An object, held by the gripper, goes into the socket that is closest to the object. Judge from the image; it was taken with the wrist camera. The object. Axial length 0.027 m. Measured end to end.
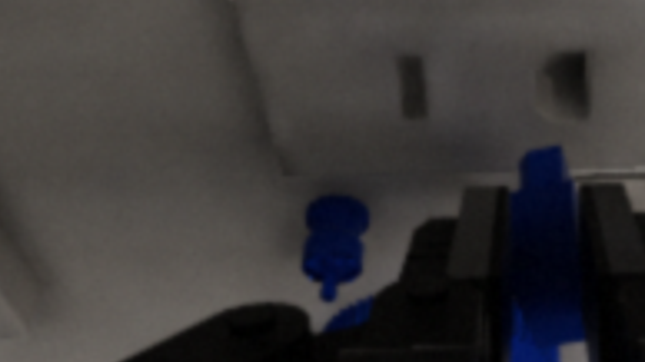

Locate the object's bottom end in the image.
[550, 180]
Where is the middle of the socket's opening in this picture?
[563, 88]
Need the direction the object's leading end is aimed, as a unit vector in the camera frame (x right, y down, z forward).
[-0.04, -0.68, 0.74]
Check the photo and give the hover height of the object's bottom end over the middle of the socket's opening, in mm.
14.9 mm
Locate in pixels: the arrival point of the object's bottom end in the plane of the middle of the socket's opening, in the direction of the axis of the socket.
[546, 116]
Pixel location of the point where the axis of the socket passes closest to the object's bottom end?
[568, 153]
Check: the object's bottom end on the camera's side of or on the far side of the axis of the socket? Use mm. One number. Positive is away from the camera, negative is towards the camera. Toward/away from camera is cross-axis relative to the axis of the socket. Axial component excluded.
7.4
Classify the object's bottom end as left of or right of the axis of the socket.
Left
